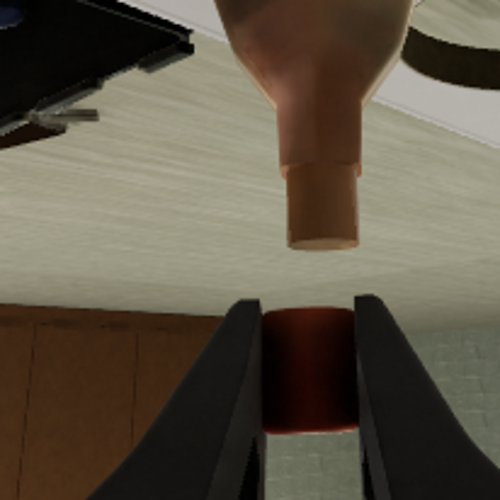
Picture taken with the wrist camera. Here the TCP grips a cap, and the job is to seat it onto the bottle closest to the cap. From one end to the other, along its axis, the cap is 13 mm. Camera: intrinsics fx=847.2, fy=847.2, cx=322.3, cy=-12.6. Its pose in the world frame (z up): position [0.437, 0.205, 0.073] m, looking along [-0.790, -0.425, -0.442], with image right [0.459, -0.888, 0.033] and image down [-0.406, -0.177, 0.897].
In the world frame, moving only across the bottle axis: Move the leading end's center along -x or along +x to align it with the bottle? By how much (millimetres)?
+x, 2.5 mm

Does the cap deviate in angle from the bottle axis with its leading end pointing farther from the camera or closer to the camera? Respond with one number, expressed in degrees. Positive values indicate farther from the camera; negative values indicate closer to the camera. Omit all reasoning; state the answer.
0

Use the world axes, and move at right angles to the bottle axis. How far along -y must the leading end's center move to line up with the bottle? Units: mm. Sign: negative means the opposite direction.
1.2

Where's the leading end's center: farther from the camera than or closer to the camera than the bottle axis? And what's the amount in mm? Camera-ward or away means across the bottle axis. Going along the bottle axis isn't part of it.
Farther, 1.7 mm

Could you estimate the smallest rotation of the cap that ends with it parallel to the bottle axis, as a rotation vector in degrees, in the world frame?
[0, 0, 0]

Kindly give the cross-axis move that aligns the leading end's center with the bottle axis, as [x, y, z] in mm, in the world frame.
[2.5, -1.2, 0.0]

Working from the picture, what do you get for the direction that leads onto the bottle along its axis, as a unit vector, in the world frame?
[0.00, 0.00, -1.00]

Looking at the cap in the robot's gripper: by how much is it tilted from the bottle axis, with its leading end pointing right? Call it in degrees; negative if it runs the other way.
0

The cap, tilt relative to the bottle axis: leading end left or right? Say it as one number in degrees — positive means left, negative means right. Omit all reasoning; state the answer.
0

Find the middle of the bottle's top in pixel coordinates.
(323,245)

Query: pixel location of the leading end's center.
(308,311)

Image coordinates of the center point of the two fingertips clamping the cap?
(309,336)

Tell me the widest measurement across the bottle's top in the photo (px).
73 px

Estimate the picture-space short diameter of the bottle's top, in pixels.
12 px

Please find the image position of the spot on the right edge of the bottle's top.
(360,244)

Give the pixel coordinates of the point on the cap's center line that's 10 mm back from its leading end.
(310,400)

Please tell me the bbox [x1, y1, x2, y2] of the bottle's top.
[287, 238, 360, 251]

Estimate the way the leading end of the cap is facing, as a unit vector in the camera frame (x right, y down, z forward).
[-0.04, -0.89, 0.45]

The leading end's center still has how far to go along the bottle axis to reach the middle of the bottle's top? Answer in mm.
7.6 mm

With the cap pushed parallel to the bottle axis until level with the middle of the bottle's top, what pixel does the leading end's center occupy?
(306,248)
